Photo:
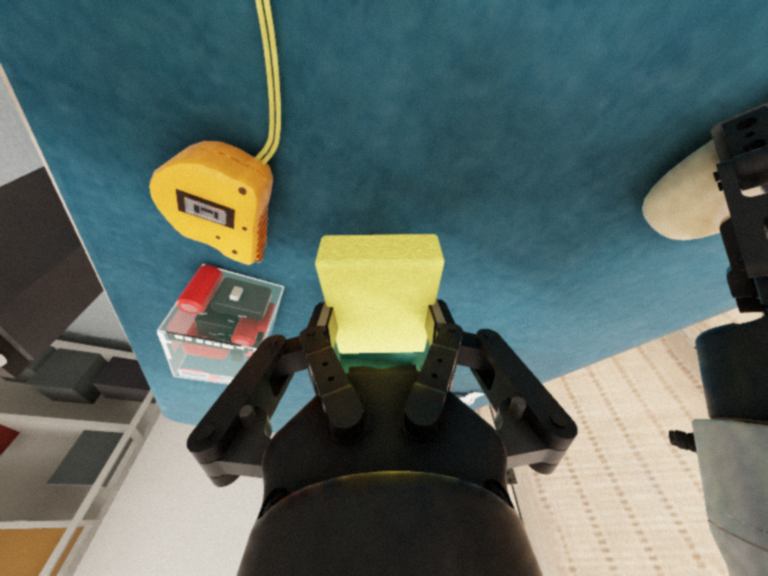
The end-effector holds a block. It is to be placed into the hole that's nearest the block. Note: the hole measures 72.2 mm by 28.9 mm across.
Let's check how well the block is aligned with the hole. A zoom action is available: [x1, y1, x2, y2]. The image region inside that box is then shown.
[280, 190, 470, 380]
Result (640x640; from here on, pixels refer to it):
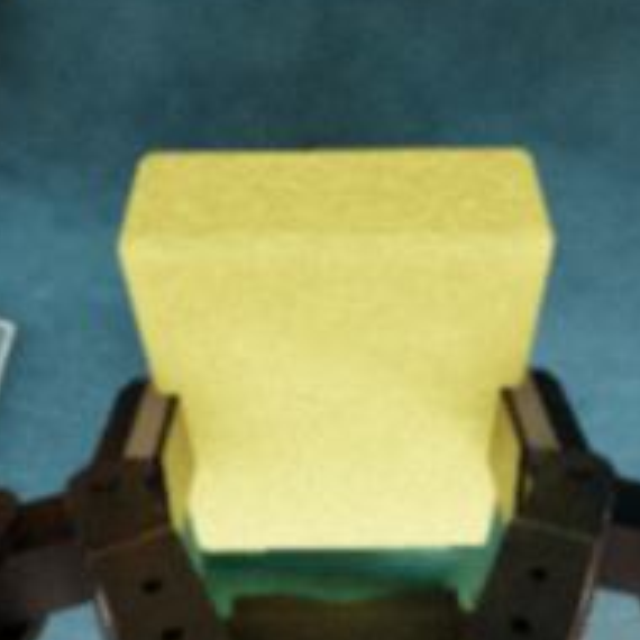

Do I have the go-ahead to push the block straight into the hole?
Not yet. Swing the block's back end 10 deg to the right, pivoting on its leading end. Move the block 5 mm to the right and 11 mm nearer to the camera. Then guide it straight in.

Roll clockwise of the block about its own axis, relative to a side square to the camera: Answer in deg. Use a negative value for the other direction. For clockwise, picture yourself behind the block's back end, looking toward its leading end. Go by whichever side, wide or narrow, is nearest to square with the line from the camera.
0
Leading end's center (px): [342, 504]
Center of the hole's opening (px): [336, 592]
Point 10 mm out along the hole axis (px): [341, 575]
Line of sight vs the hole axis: 26 deg
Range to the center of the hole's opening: 23.4 cm
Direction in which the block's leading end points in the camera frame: [0.00, 0.69, 0.73]
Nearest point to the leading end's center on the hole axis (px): [351, 548]
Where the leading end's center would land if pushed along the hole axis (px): [328, 550]
